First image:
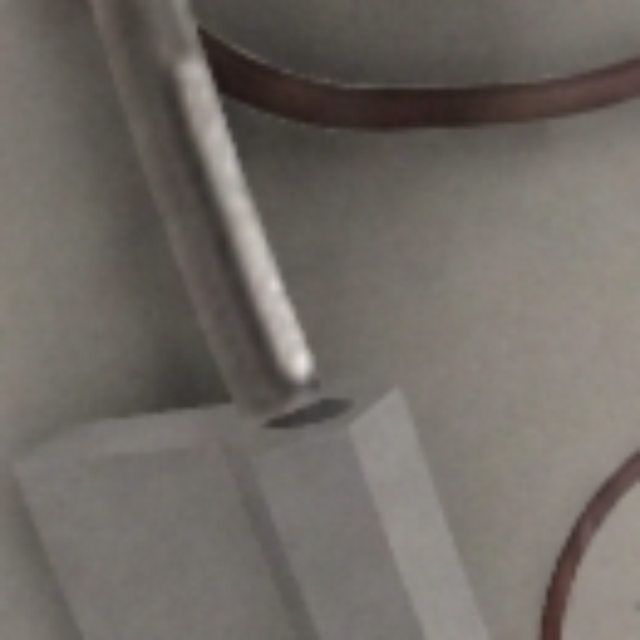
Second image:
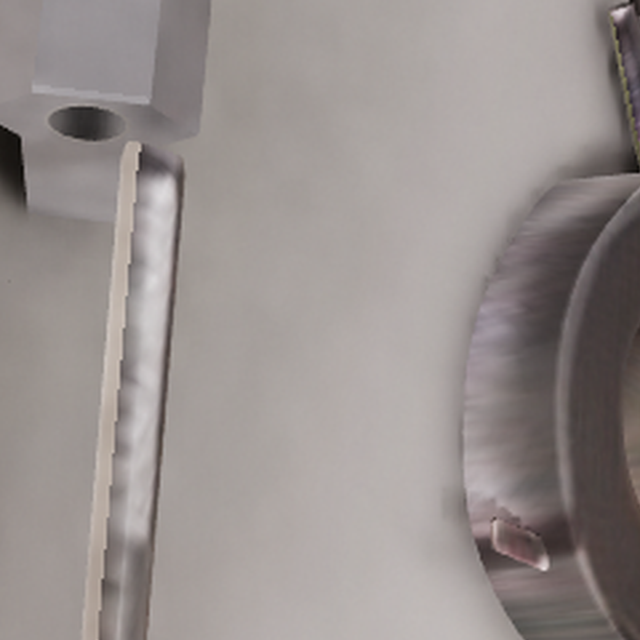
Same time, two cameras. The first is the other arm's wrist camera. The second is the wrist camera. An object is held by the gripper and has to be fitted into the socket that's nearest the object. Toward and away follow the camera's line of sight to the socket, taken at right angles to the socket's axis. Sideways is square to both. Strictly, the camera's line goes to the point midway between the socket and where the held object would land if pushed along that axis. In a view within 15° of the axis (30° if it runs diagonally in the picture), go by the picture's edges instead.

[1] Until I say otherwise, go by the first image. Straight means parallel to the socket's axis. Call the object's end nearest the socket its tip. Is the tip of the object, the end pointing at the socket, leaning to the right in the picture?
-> Yes
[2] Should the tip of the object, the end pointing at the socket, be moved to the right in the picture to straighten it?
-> No
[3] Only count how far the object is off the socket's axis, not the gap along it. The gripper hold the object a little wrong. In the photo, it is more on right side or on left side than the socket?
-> Left side
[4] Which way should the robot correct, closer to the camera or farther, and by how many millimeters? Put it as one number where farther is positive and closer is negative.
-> +6.1 mm
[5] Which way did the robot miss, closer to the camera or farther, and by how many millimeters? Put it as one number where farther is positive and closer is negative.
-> -6.1 mm
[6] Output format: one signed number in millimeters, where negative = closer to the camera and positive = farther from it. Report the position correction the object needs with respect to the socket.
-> 6.1
